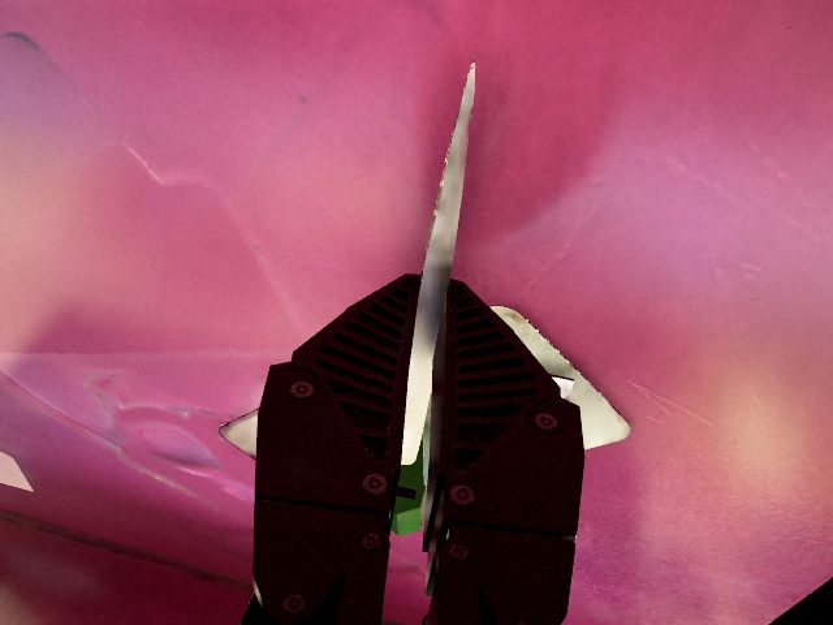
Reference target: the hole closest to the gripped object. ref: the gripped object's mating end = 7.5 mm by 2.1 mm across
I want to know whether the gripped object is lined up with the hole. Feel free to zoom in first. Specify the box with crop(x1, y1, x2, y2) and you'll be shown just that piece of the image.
crop(340, 380, 480, 520)
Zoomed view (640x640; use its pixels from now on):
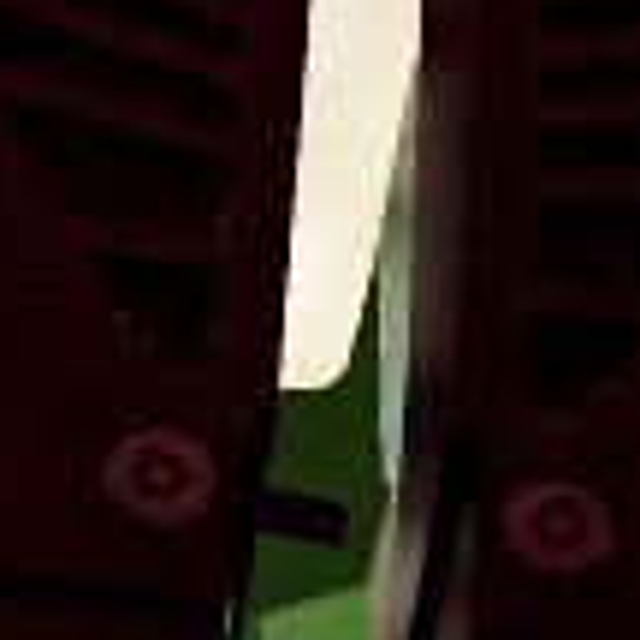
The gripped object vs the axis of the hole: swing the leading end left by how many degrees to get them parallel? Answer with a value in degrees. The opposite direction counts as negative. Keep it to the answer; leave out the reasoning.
-8
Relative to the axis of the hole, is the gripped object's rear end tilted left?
No
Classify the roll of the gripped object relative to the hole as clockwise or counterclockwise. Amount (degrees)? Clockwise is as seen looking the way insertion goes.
Counterclockwise, 15°
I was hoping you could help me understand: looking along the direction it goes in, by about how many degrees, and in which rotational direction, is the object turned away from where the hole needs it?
15° counterclockwise
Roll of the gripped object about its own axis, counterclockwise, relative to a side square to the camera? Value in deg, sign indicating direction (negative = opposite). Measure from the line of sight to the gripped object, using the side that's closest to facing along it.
10
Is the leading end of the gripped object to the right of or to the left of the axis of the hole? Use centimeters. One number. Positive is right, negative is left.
0.10
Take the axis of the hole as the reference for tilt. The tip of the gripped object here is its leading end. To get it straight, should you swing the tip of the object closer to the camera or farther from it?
farther
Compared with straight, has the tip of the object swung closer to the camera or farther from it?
closer
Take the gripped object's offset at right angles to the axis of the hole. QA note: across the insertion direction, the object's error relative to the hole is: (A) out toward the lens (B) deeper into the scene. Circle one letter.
B
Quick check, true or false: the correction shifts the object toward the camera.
True
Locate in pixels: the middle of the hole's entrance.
(287, 514)
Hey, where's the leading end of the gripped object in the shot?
(291, 377)
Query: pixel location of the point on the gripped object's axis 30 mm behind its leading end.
(338, 111)
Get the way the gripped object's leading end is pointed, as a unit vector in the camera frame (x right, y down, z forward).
[-0.12, 0.73, 0.68]
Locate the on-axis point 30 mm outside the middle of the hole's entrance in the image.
(272, 300)
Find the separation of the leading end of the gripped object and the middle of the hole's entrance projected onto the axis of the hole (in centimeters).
1.60 cm
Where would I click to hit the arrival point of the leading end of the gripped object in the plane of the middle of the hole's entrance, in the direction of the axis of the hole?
(298, 486)
